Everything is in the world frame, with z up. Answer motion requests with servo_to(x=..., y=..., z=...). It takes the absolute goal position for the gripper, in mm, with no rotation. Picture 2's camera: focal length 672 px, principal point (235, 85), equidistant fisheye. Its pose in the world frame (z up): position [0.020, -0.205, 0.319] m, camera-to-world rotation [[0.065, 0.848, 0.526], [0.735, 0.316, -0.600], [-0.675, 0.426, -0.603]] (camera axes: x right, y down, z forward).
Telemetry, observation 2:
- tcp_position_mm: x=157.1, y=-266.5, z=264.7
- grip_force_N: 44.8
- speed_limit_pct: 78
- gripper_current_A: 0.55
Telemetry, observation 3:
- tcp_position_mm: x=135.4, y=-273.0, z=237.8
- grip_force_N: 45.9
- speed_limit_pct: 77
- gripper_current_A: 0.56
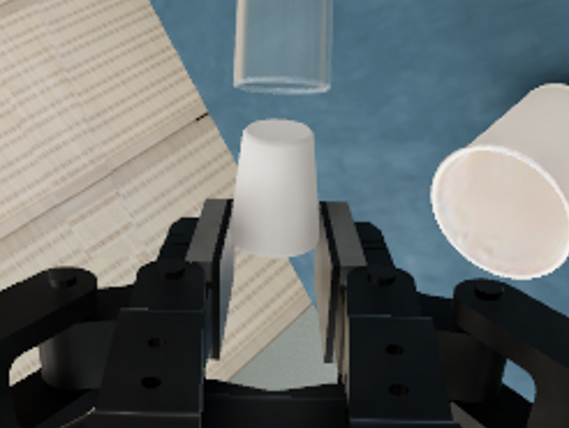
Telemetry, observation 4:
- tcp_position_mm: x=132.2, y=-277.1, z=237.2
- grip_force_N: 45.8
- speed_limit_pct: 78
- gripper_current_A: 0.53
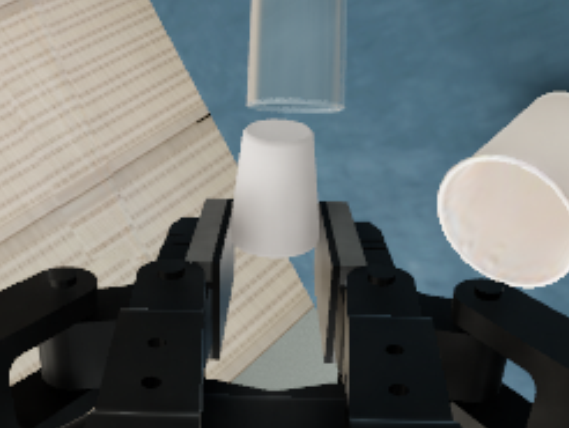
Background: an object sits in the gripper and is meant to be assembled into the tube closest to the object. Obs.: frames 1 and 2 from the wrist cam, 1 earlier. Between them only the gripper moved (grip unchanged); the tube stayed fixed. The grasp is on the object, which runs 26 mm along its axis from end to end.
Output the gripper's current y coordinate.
-277.1
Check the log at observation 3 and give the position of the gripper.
x=135.4, y=-273.0, z=237.8
